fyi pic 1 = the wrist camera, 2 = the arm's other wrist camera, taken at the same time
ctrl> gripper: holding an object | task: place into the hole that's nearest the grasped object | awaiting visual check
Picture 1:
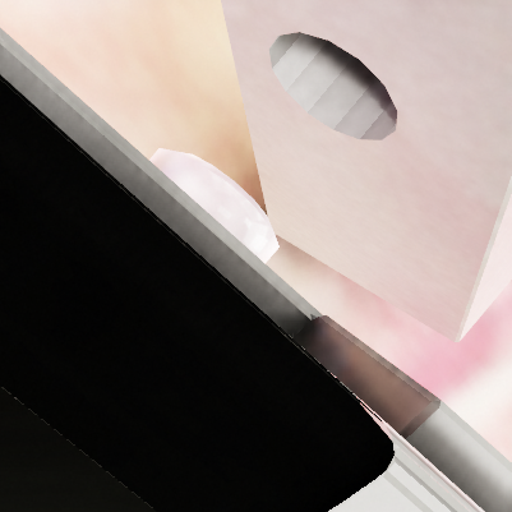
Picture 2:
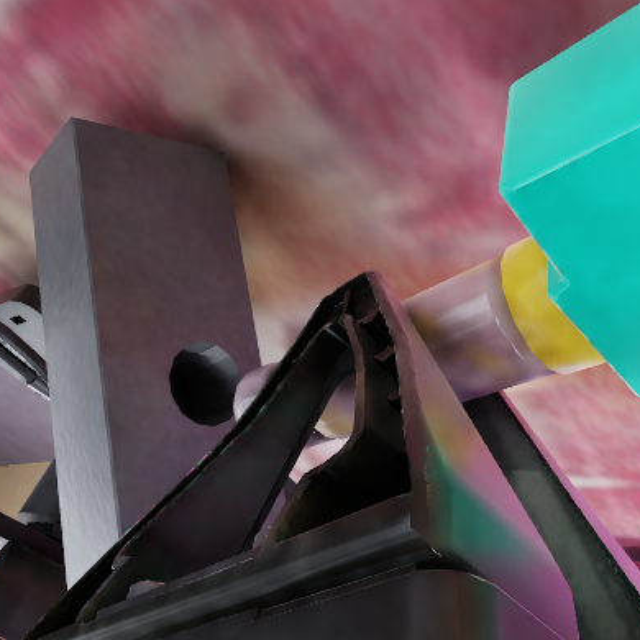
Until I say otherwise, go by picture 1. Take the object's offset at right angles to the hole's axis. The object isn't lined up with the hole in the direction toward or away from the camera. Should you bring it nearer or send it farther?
Farther

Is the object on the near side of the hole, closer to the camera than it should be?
Yes

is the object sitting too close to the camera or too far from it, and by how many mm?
too close to the camera, 12.9 mm

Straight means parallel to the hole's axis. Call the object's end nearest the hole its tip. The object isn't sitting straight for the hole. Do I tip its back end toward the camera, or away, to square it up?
Toward
